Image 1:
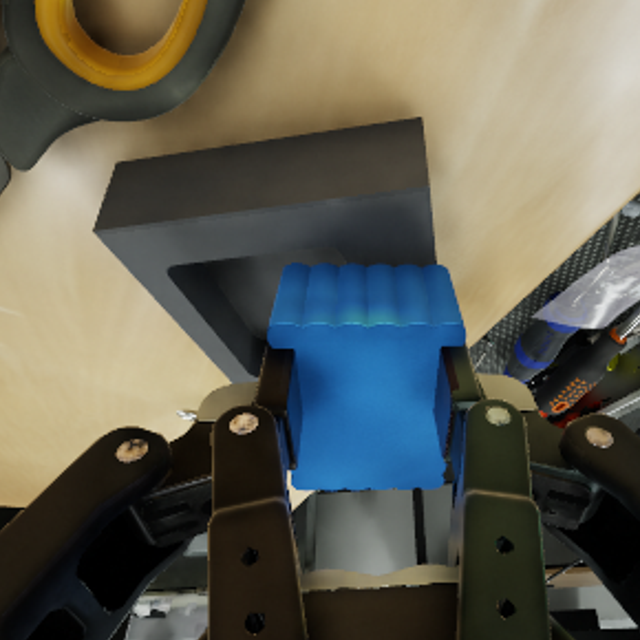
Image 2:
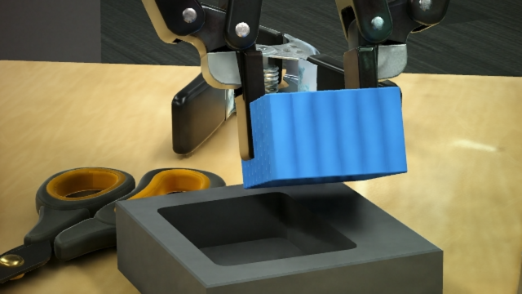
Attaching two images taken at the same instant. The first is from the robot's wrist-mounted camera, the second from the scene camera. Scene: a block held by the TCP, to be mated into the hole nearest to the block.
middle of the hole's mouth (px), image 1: [289, 325]
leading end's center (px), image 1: [367, 354]
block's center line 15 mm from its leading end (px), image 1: [369, 386]
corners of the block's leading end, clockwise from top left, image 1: [280, 262], [452, 262], [432, 422], [301, 425]
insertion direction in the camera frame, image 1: [-0.04, -0.88, 0.48]
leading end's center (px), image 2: [322, 181]
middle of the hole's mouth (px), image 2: [254, 227]
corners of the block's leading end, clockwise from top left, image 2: [241, 189], [274, 181], [410, 172], [365, 181]
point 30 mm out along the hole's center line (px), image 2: [252, 144]
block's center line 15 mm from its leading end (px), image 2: [319, 138]
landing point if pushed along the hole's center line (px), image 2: [322, 218]
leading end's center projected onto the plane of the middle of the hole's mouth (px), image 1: [367, 318]
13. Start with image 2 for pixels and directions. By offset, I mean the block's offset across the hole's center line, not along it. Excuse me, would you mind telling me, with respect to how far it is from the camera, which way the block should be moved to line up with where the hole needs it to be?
Nearer the camera
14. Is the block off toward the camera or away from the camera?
away from the camera
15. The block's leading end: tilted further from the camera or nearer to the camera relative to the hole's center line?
nearer
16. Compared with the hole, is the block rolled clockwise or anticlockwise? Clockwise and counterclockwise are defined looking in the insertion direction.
clockwise
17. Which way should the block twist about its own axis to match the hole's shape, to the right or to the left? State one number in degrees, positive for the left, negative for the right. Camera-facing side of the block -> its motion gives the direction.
-11
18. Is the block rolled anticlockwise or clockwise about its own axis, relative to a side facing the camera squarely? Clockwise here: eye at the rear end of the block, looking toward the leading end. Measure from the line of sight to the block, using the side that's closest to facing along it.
anticlockwise
